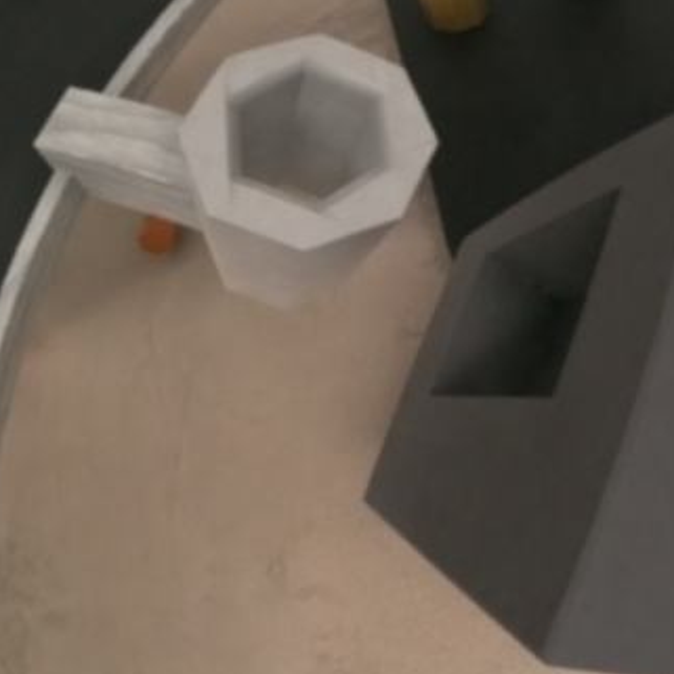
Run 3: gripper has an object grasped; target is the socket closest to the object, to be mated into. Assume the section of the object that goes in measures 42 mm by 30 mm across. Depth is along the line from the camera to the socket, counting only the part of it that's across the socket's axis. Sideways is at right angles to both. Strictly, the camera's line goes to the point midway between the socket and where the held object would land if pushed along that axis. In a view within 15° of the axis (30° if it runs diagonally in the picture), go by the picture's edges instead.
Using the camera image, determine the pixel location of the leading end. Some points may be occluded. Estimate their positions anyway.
(379, 227)
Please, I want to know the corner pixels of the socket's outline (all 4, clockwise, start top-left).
(484, 255), (622, 185), (552, 397), (429, 396)
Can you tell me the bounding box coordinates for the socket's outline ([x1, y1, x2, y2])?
[429, 185, 622, 397]
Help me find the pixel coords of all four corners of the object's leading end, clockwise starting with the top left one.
(443, 133), (397, 228), (339, 292), (369, 226)
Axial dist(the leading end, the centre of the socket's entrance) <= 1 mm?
no
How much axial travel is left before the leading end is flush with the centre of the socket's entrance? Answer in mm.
25 mm
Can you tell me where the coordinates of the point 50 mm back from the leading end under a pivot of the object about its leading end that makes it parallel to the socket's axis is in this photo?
(108, 129)
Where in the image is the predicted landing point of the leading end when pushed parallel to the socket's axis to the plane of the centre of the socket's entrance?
(507, 291)
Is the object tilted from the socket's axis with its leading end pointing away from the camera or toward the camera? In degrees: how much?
0°
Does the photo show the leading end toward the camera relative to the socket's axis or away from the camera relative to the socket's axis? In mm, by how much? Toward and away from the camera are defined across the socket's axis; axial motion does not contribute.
away, 4 mm
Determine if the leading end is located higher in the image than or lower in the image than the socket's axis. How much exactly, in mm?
higher, 2 mm
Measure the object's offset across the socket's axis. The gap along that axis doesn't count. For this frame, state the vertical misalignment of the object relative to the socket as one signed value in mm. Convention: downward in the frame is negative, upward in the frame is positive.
+2 mm
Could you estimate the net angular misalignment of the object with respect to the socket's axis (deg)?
0°
